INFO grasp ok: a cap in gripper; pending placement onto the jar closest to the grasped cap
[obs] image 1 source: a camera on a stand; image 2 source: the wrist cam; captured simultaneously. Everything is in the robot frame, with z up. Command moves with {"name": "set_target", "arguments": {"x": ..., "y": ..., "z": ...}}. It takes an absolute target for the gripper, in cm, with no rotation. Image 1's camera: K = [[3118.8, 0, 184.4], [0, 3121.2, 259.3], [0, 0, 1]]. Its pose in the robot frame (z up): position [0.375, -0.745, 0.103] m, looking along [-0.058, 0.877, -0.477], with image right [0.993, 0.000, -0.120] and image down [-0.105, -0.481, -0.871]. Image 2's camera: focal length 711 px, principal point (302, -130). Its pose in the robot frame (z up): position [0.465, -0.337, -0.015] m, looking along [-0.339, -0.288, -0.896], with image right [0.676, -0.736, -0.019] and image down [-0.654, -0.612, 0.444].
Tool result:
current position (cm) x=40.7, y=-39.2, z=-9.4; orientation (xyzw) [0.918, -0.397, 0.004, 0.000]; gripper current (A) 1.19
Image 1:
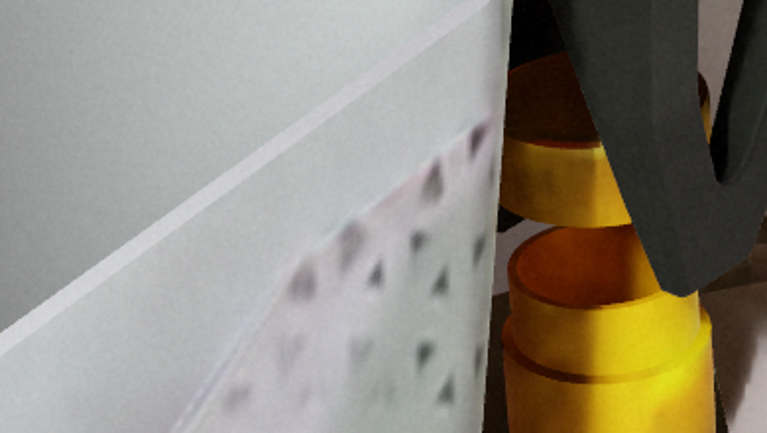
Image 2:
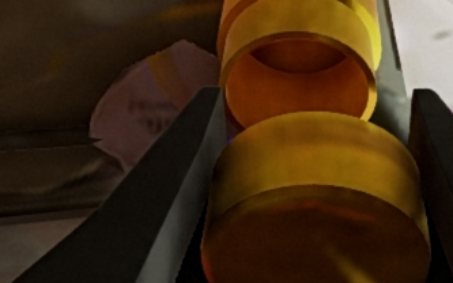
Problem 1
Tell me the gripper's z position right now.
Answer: -9.4
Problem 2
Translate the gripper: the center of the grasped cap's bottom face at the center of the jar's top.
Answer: {"name": "set_target", "arguments": {"x": 40.7, "y": -38.8, "z": -10.9}}
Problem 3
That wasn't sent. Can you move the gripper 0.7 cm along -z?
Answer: {"name": "set_target", "arguments": {"x": 40.7, "y": -39.2, "z": -10.1}}
